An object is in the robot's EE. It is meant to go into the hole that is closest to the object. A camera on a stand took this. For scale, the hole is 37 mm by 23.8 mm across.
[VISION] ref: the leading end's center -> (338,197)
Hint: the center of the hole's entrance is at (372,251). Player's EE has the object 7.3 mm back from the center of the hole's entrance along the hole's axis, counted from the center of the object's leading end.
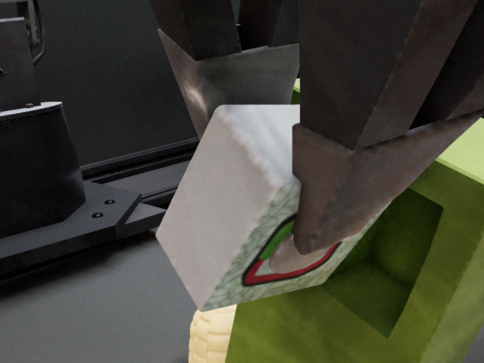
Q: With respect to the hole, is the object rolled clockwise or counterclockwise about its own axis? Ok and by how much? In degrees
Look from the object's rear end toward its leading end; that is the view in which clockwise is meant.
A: Clockwise, 15°

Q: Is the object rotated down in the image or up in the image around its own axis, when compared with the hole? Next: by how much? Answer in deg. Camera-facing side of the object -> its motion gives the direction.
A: Down, 15°

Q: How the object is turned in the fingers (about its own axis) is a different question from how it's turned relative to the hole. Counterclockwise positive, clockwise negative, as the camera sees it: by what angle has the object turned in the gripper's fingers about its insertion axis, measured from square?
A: -14°

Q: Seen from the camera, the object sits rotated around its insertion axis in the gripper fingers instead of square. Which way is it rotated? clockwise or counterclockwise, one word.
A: clockwise

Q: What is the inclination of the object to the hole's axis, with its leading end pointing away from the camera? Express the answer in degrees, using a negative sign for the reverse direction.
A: 3

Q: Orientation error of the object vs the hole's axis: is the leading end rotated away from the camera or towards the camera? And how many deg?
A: Away, 3°

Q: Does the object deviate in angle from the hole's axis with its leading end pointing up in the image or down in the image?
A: Down

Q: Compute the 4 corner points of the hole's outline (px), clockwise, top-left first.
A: (353,157), (447,209), (390,340), (315,283)

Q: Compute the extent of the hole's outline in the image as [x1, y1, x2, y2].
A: [315, 157, 447, 340]

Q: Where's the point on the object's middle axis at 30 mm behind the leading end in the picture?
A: (232,210)

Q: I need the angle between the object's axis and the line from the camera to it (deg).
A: 41°

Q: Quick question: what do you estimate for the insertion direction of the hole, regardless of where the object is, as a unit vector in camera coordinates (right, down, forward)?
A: [0.81, -0.28, 0.52]

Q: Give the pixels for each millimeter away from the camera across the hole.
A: 3.4

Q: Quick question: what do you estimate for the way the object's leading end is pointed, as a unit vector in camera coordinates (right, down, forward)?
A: [0.83, -0.11, 0.55]

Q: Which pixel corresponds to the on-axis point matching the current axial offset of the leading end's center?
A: (351,260)
